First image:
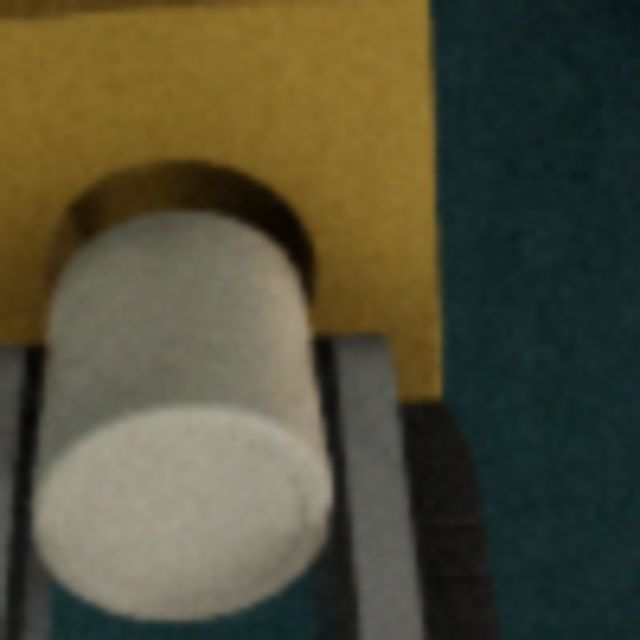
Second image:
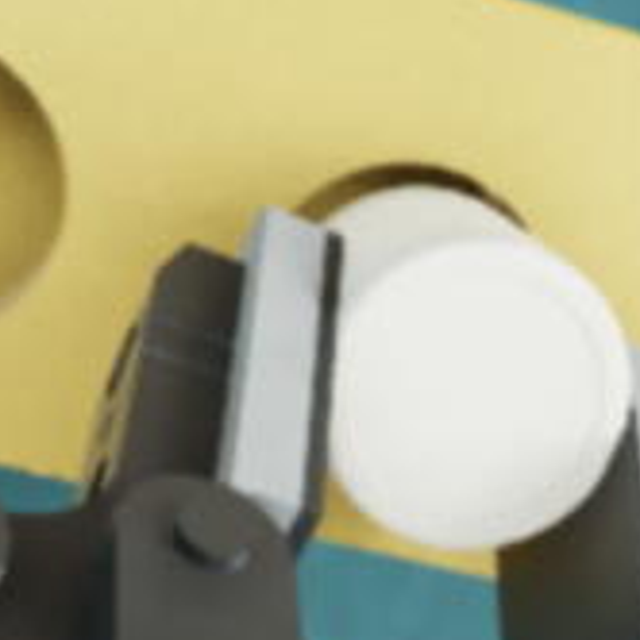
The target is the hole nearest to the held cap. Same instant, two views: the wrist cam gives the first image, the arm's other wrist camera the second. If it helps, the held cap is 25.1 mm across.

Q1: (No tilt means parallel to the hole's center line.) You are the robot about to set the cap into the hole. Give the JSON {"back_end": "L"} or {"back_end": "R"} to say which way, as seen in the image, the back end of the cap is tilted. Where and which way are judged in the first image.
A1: {"back_end": "R"}
